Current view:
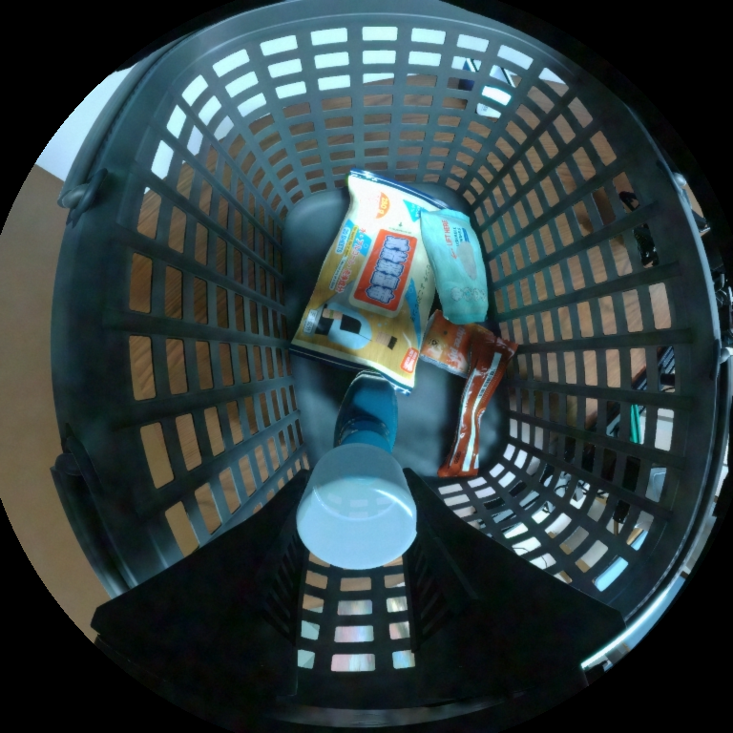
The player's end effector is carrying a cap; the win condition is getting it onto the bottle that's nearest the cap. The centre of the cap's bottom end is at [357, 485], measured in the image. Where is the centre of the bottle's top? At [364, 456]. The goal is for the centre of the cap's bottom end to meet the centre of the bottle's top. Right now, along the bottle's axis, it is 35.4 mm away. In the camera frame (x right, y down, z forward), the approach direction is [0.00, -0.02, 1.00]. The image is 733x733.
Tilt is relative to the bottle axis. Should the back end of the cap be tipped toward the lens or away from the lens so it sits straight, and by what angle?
Toward the lens, 2°
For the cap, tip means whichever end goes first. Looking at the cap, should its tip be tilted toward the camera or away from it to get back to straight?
away
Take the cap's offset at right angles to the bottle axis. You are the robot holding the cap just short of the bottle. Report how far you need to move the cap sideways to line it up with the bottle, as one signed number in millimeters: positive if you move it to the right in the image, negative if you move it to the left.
+2 mm
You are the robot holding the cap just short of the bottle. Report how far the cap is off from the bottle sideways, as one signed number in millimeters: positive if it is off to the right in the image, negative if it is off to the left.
-2 mm
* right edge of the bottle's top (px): [391, 456]
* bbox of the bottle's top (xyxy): [338, 430, 391, 479]
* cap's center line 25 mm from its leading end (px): [357, 526]
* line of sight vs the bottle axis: 20°
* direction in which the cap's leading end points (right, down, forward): [-0.02, -0.05, 1.00]
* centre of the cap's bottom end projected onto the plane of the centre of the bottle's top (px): [359, 452]
